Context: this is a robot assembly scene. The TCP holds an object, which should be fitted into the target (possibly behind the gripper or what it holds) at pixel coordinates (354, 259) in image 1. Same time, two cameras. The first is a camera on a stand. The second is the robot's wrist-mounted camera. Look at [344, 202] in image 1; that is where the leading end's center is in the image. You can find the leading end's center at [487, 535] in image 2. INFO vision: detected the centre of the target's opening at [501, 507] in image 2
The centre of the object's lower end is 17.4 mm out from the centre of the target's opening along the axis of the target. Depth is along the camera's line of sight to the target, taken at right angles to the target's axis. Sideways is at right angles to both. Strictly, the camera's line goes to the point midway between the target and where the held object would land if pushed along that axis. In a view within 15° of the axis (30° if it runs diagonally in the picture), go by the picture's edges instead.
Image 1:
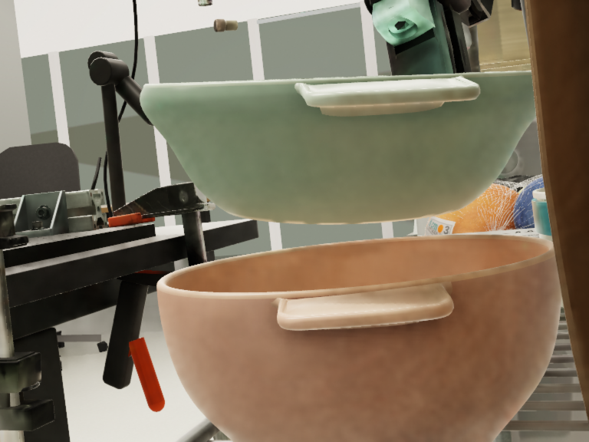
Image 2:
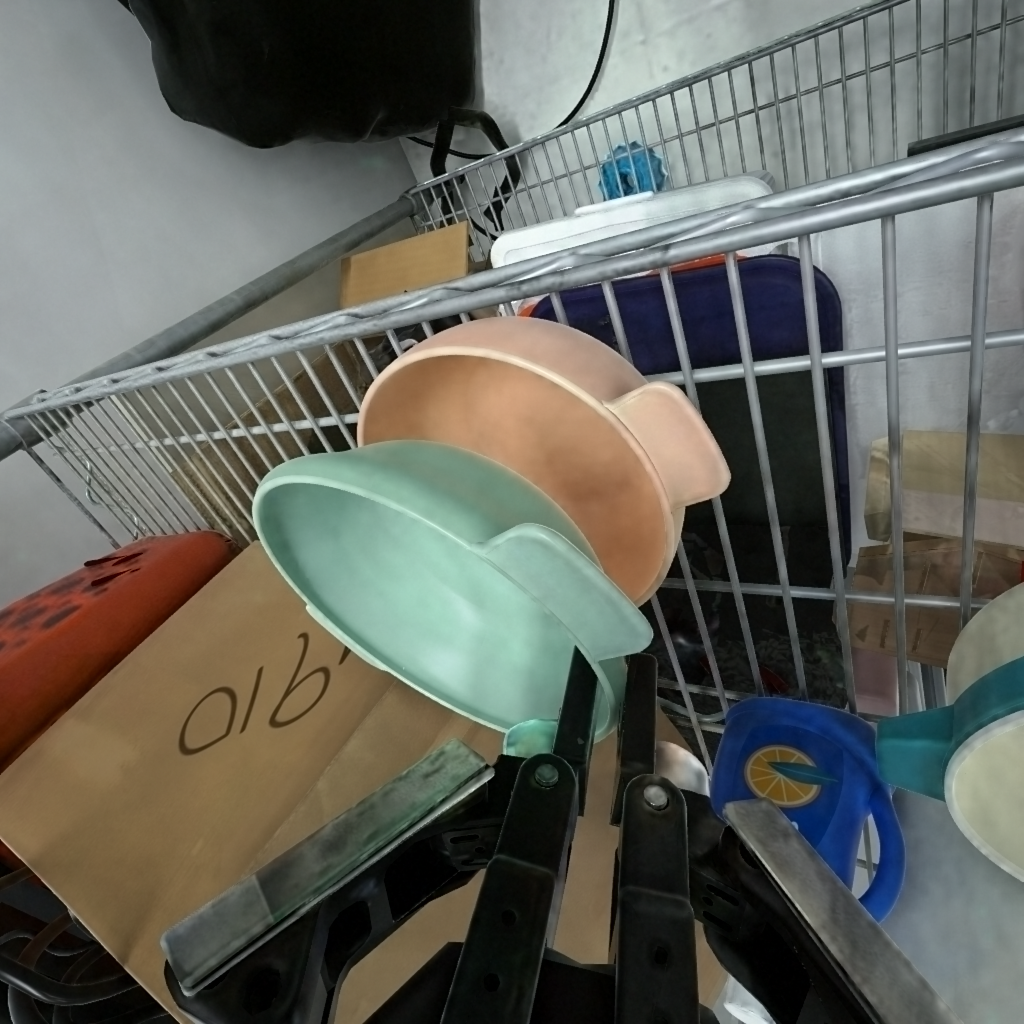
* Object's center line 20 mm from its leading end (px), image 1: [343, 137]
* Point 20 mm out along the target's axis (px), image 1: [348, 194]
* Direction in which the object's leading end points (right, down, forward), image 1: [0.03, 0.98, 0.18]
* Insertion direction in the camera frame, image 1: [0.10, 0.99, 0.06]
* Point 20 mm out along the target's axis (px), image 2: [473, 546]
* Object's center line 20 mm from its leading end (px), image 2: [454, 582]
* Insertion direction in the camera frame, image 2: [0.44, -0.63, 0.64]
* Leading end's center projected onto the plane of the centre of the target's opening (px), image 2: [510, 501]
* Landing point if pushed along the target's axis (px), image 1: [350, 257]
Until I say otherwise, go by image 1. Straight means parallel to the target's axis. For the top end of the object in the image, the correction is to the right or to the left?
left
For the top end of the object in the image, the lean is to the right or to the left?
right
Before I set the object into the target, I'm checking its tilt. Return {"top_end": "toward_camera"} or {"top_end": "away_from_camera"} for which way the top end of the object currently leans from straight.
{"top_end": "toward_camera"}
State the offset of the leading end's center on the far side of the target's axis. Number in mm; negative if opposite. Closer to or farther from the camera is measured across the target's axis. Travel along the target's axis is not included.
6
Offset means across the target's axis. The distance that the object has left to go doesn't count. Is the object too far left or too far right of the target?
left
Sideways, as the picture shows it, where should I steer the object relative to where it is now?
Further right
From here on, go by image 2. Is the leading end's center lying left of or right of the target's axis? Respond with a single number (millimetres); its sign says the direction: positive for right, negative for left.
1
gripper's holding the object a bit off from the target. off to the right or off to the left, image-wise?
to the right
